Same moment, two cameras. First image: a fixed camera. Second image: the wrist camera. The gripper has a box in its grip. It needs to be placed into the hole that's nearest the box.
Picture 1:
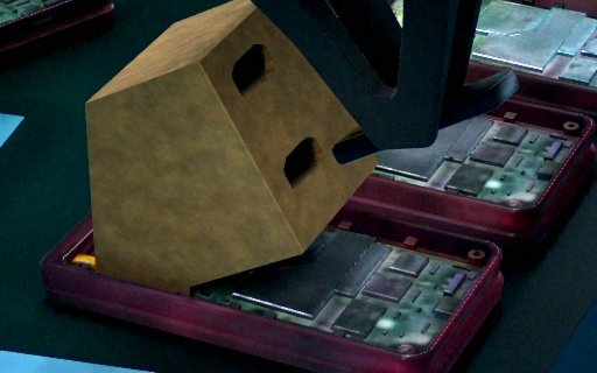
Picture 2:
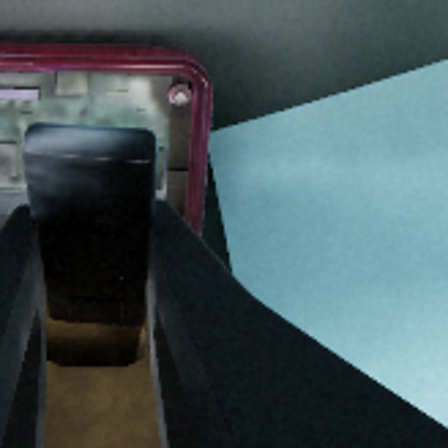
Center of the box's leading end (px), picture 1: [345, 147]
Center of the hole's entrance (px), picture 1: [303, 162]
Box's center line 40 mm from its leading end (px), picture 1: [485, 95]
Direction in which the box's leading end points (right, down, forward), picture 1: [-0.80, 0.29, 0.52]
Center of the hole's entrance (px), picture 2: [93, 344]
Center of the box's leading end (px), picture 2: [97, 313]
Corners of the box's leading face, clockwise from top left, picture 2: [50, 294], [148, 301], [146, 331], [46, 323]
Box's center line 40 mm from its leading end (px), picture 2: [90, 168]
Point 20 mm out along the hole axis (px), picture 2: [99, 291]
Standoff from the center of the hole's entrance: 13 mm
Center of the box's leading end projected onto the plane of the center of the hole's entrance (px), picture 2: [94, 346]
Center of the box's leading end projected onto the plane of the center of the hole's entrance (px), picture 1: [302, 161]

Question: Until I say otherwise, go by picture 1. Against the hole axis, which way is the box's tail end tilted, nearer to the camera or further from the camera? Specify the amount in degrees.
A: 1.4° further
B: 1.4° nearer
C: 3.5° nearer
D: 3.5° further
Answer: D

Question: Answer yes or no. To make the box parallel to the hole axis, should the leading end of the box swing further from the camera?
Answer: Yes

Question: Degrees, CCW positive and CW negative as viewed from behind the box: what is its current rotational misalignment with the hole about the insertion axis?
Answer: -6.9°

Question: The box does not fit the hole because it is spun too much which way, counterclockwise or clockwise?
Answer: clockwise

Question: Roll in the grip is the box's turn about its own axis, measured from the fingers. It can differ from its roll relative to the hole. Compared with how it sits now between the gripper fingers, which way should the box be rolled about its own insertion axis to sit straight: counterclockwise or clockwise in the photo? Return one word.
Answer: counterclockwise

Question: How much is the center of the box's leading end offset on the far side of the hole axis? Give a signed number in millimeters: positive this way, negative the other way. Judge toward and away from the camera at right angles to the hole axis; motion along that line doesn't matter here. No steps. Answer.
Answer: 0

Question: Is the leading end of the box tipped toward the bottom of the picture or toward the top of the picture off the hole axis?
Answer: Down

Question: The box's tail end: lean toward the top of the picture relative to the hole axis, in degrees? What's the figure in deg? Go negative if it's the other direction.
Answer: 2.2
